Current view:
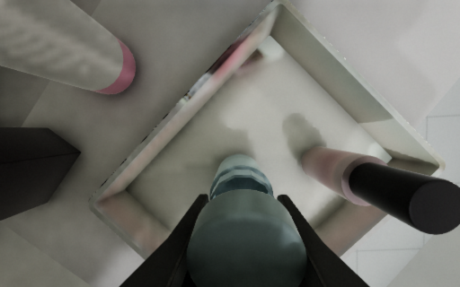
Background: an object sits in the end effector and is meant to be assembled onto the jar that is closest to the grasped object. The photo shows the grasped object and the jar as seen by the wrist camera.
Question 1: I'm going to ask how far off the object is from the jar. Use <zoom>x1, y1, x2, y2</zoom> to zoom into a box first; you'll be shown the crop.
<zoom>160, 117, 330, 287</zoom>
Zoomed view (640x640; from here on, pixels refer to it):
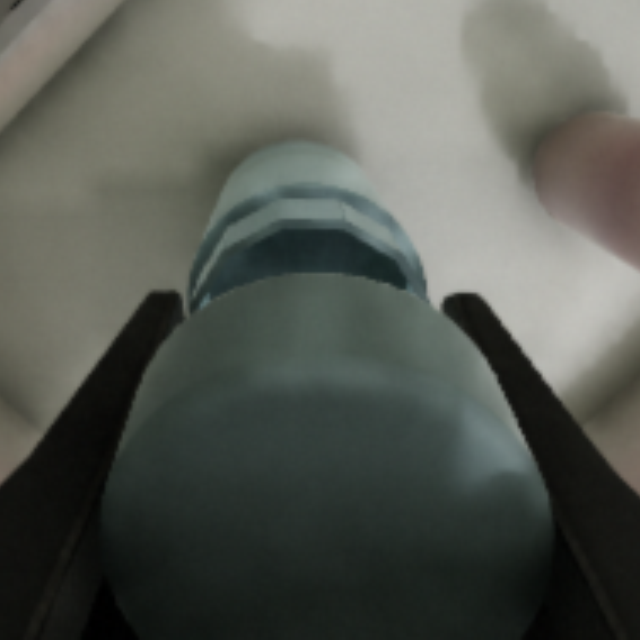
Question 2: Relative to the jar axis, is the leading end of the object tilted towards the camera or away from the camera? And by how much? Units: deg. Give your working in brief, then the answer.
If it were straight, the object would be seen about 32° from end-on
It's seen about 41° from end-on
Its tail end leans 41 - 32 = 9° away from the camera, so its leading end points towards the camera
Answer: Towards, 9°
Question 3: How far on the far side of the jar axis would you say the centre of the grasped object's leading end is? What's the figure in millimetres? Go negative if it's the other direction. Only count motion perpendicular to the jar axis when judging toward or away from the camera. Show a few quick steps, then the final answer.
Leading end at [317, 431], jar at [310, 339]
Gap along the axis ≈ 19.2 mm
Pushed straight on, it lands at [309, 353]
Its miss has a component of 14.7 px away from the camera
Scale that way ≈ 6.69 px/mm
Offset = 14.7 / 6.69 = 2.2 mm
Answer: 2.2
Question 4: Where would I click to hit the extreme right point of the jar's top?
[436, 327]
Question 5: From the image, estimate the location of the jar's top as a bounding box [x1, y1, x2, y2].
[188, 218, 435, 456]
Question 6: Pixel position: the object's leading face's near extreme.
[298, 267]
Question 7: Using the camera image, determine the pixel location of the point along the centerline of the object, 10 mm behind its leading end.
[321, 505]
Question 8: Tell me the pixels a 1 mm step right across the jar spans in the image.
7.0
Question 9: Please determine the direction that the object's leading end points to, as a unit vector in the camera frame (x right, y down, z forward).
[0.04, -0.25, 0.97]
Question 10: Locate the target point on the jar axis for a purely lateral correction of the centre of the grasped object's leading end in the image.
[318, 413]
